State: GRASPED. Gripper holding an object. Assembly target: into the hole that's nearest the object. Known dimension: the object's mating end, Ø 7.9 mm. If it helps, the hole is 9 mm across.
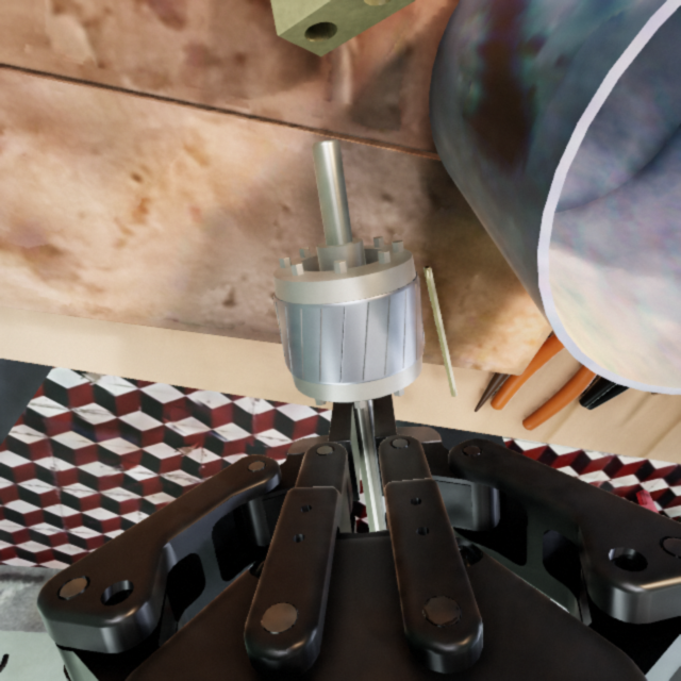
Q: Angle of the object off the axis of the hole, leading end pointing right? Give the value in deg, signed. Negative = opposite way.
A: 3

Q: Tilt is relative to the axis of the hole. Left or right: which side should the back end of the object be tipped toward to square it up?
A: Right

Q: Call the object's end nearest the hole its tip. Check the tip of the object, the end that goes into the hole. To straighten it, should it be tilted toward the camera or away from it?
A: Away from it

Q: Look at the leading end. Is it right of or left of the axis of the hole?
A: left

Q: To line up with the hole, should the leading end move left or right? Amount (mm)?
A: right, 4 mm

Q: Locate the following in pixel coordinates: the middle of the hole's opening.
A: (321, 32)

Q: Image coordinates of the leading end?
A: (325, 141)

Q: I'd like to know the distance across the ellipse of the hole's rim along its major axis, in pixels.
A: 34 px

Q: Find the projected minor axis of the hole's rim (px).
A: 19 px

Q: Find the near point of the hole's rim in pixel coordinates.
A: (319, 22)

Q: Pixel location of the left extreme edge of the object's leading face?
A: (310, 143)

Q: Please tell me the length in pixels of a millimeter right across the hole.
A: 3.7

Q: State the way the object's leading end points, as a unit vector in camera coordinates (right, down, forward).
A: [-0.14, -0.92, -0.35]

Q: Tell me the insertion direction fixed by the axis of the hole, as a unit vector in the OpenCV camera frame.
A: [-0.18, -0.98, -0.08]

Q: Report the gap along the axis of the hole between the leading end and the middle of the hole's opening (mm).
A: 28 mm

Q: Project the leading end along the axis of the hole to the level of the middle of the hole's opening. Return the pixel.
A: (305, 35)

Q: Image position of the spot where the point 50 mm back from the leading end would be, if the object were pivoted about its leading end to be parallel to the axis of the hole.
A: (357, 319)

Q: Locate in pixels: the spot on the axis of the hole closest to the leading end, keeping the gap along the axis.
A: (340, 138)
